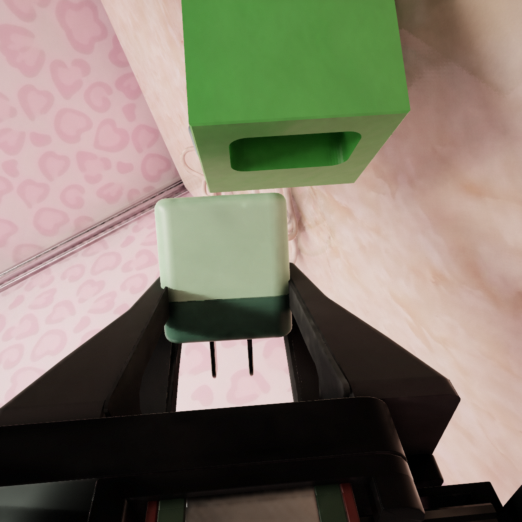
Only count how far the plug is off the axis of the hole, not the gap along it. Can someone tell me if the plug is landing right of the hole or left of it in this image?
It's landing left of it.
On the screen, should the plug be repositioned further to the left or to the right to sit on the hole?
It should be repositioned further to the right.
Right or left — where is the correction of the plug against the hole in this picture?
Right
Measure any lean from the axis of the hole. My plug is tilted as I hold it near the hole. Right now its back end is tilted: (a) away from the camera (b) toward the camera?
a
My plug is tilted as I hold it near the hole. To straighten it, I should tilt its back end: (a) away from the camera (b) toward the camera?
b
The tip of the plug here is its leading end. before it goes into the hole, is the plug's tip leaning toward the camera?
yes
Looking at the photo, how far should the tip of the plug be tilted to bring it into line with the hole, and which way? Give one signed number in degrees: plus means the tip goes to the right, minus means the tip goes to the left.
-1.8°
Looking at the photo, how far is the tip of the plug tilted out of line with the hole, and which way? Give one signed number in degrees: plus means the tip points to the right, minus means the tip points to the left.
1.8°
